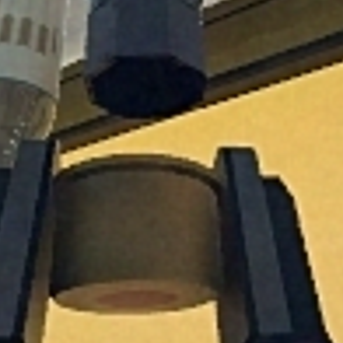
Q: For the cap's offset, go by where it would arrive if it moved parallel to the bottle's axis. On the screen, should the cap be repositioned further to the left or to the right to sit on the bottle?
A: It should be repositioned further to the right.
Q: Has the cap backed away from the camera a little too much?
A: Yes
